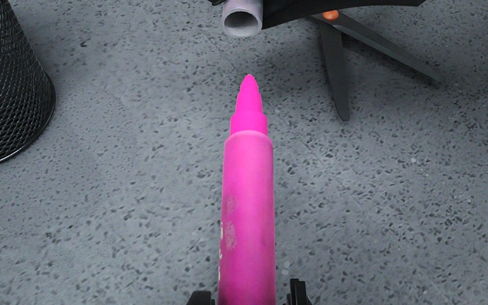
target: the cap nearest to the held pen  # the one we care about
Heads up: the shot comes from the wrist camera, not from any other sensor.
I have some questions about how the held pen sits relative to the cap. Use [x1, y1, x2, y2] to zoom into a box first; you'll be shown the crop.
[170, 0, 400, 230]
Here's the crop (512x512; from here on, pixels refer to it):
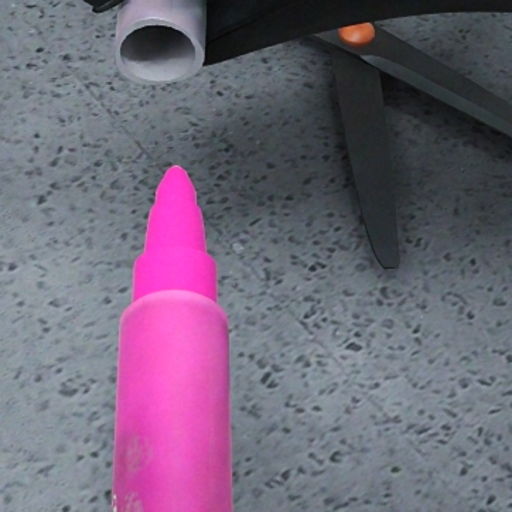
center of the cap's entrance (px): (157, 53)
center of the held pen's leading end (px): (176, 168)
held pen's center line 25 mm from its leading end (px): (174, 317)
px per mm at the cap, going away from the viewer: 4.5
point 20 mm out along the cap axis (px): (152, 146)
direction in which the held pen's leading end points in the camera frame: [0.01, -0.89, 0.46]
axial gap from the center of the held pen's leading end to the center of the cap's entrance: 28.3 mm
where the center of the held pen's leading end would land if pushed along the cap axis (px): (181, 31)
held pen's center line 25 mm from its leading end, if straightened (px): (170, 311)
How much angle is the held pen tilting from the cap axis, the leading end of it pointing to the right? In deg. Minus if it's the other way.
-1
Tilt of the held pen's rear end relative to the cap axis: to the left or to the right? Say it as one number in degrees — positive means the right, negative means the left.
1
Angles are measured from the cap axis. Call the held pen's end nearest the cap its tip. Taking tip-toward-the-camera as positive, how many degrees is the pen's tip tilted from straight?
3 degrees
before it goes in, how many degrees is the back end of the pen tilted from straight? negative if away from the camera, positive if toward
-3°
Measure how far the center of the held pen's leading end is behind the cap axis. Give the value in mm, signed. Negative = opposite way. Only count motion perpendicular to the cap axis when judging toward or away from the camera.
-5.2
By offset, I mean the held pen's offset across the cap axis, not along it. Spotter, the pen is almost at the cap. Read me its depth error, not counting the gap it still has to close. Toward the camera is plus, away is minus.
+5.2 mm
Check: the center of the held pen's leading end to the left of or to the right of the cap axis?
right
